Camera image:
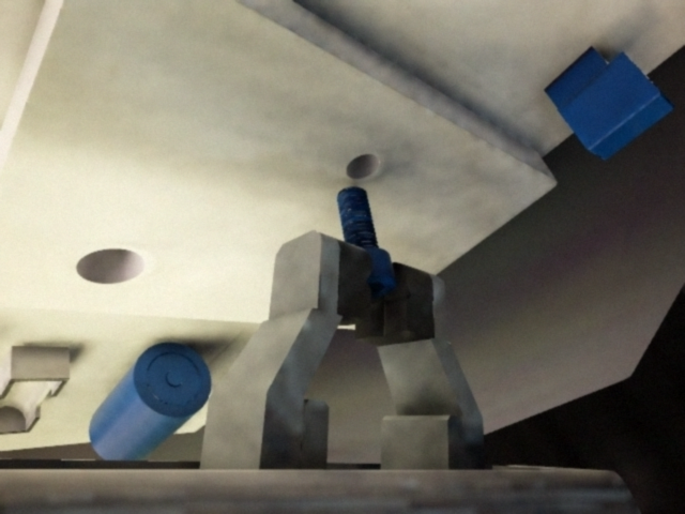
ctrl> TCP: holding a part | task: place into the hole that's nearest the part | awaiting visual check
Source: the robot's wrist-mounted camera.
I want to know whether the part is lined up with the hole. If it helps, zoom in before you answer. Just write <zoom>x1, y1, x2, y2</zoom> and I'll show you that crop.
<zoom>290, 110, 450, 270</zoom>
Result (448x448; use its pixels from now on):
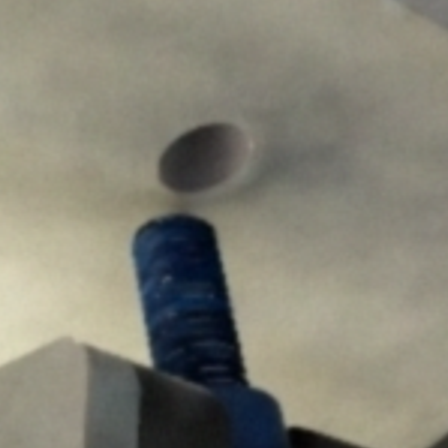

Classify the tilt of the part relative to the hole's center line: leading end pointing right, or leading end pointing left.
right

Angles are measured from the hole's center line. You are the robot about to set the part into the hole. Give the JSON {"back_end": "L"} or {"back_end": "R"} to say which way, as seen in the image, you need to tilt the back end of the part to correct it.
{"back_end": "R"}

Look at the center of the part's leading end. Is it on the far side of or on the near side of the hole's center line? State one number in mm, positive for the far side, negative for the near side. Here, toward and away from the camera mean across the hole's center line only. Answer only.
2.2

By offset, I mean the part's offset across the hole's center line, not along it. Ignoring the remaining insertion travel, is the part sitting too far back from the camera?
Yes.

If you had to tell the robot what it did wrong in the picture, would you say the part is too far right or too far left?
I'd say it's too far left.

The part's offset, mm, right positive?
-5.6 mm
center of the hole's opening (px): (205, 159)
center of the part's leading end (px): (172, 237)
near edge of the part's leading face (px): (161, 212)
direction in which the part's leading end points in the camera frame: [-0.15, -0.85, 0.50]
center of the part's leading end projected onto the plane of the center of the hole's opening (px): (156, 196)
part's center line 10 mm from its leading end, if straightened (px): (206, 321)
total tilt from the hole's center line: 9°
